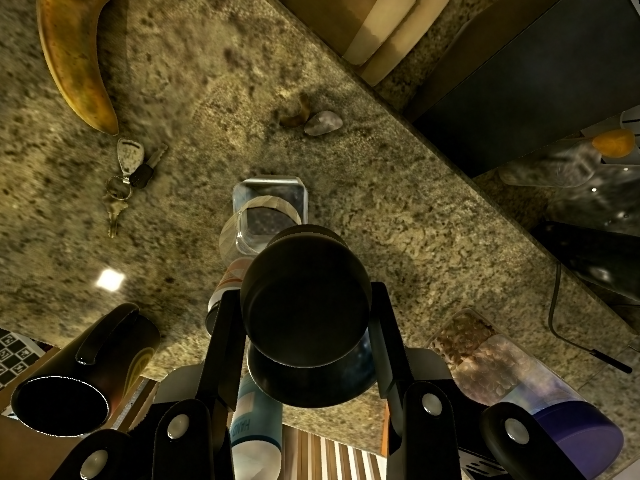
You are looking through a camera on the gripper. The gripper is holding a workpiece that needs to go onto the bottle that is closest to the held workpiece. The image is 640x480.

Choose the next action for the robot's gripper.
Swing the workpiece's back end 4° right, pivoting on its leading end. Shift the workpiece 2.32 cm left and 0.77 cm to the near side. Then guide it straight on.
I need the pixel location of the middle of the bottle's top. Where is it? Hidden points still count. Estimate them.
(262, 248)
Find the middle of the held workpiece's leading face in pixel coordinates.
(307, 268)
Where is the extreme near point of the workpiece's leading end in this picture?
(310, 223)
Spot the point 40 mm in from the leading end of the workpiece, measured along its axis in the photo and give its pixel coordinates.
(306, 317)
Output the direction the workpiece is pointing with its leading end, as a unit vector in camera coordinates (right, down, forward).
[-0.05, -0.32, 0.95]
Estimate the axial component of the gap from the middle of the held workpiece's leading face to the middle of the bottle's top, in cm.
0.57 cm
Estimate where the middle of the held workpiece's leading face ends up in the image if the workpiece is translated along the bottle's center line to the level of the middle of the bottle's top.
(306, 263)
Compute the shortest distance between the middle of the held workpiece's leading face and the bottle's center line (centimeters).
2.45 cm
